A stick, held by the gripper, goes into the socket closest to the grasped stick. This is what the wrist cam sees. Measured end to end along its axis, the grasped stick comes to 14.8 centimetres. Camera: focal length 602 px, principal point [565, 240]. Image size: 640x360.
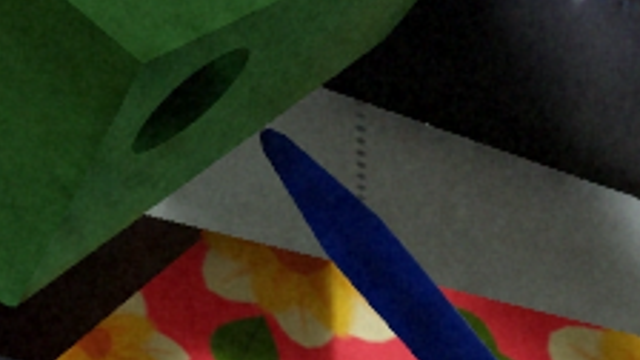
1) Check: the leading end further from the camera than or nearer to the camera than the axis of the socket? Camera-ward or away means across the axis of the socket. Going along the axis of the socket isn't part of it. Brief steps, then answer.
Leading end at [264, 130], socket at [193, 100]
Gap along the axis ≈ 4.0 mm
Pushed straight in, it lands at [227, 98]
Its miss has a component of 21.8 px further from the camera
Scale that way ≈ 2.78 px/mm
Offset = 21.8 / 2.78 = 7.8 mm
Answer: further
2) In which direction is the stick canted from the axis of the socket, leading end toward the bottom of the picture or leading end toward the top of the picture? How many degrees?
up, 9°
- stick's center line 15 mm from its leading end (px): [369, 255]
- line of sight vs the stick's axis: 83°
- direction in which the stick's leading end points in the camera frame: [-0.56, -0.78, -0.28]
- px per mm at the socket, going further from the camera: 3.3
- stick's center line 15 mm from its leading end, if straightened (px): [388, 238]
